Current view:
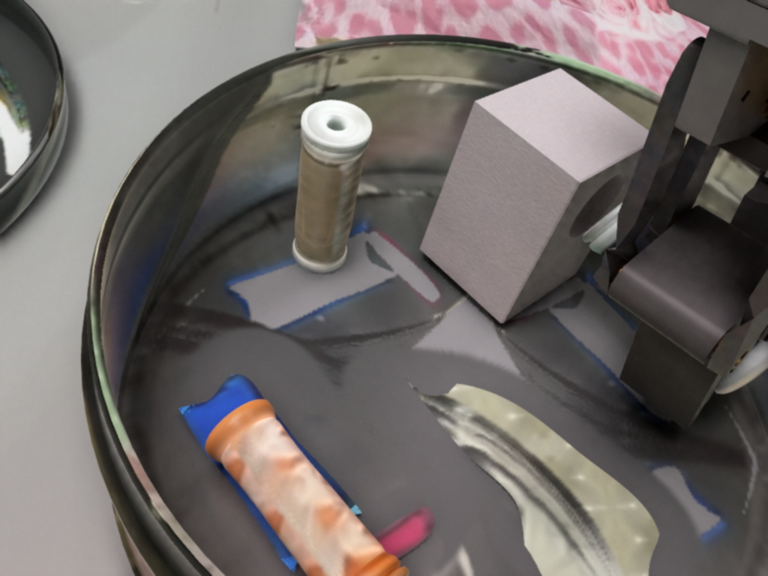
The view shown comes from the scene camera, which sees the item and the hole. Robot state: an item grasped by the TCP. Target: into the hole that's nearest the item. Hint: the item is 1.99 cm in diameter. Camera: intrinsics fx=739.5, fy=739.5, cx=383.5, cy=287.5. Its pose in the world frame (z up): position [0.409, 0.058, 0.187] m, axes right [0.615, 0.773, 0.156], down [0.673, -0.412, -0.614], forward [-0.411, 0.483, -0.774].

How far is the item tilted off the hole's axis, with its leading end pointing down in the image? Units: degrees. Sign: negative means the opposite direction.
-10.5
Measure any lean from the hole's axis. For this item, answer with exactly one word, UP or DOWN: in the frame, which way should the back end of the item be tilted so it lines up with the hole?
UP
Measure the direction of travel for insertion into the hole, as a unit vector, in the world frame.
[-1.00, -0.06, 0.00]
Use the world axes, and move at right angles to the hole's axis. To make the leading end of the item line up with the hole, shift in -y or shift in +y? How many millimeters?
0.0 mm
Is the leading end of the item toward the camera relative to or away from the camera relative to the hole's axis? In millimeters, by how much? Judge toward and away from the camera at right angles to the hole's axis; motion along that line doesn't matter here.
Toward, 0.1 mm
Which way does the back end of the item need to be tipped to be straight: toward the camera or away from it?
The back end needs to be tipped toward the camera.
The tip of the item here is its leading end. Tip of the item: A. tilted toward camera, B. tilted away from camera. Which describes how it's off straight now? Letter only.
A
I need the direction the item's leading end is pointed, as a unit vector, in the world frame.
[-0.96, -0.09, 0.27]
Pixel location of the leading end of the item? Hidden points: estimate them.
[608, 214]
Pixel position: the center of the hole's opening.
[597, 206]
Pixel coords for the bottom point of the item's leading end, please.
[580, 237]
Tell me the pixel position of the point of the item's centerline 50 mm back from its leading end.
[726, 350]
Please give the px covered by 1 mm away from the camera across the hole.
0.9
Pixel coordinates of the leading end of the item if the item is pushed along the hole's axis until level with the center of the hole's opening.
[597, 206]
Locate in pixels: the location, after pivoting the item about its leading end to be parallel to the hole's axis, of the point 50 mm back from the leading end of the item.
[755, 330]
